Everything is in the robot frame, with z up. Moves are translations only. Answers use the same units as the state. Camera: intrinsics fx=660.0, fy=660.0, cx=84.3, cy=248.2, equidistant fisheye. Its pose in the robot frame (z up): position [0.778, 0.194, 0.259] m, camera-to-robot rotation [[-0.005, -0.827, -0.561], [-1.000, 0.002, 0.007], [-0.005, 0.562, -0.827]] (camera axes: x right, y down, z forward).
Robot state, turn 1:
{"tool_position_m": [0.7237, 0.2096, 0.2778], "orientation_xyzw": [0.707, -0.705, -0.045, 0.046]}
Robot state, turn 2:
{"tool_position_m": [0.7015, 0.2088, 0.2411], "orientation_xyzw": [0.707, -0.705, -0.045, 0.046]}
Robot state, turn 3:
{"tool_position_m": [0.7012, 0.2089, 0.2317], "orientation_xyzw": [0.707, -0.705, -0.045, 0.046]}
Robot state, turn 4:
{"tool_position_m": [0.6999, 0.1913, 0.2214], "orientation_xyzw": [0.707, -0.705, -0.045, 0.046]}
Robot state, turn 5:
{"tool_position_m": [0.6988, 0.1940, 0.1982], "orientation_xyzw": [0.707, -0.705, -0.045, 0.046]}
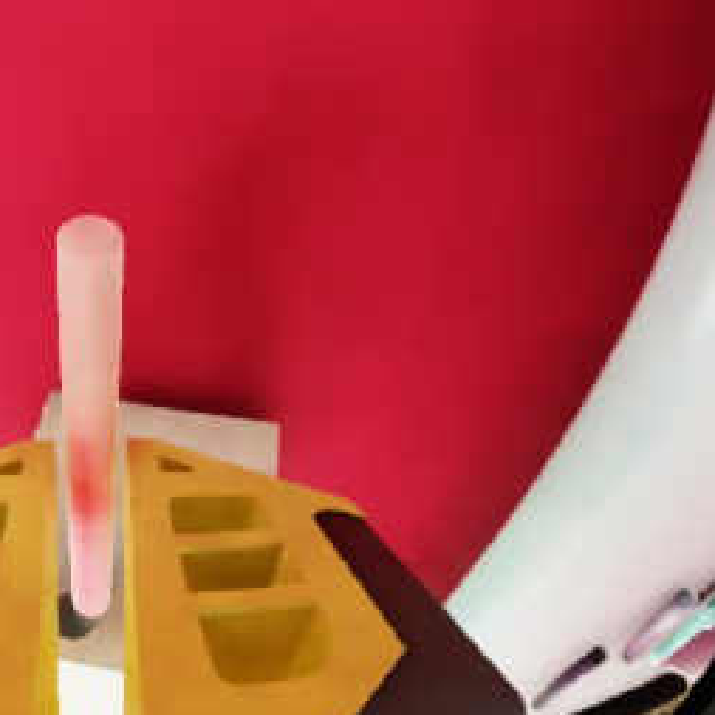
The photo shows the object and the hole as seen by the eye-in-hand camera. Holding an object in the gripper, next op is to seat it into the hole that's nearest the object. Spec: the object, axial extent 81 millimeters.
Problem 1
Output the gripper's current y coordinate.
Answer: 0.1940
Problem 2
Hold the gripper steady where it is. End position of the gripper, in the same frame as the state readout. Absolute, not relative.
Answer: [0.6988, 0.1940, 0.1982]
